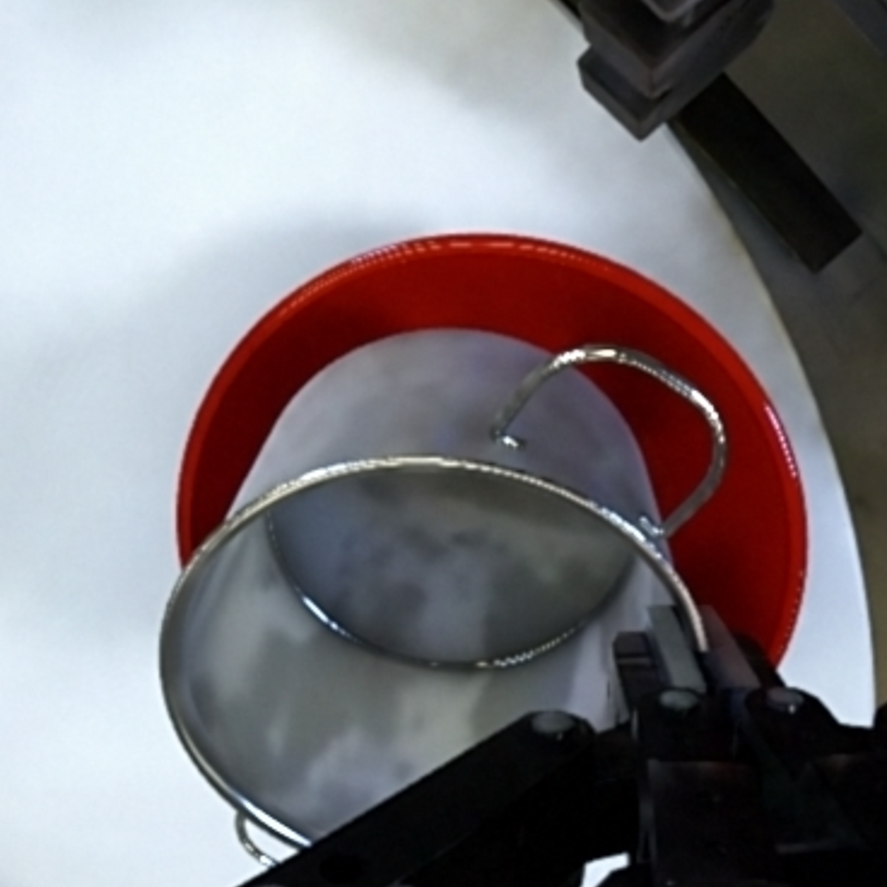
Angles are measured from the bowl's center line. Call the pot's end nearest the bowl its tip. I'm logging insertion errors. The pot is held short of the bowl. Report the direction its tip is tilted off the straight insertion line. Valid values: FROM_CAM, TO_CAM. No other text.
TO_CAM

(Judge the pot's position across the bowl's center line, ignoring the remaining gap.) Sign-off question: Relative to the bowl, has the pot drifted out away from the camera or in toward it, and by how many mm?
In toward the camera, 15.2 mm

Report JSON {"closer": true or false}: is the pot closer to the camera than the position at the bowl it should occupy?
{"closer": true}

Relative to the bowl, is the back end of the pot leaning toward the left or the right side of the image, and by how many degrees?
Toward the right side, 8 degrees

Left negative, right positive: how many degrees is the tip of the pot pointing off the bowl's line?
-8°

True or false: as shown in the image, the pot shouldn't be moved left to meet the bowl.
True
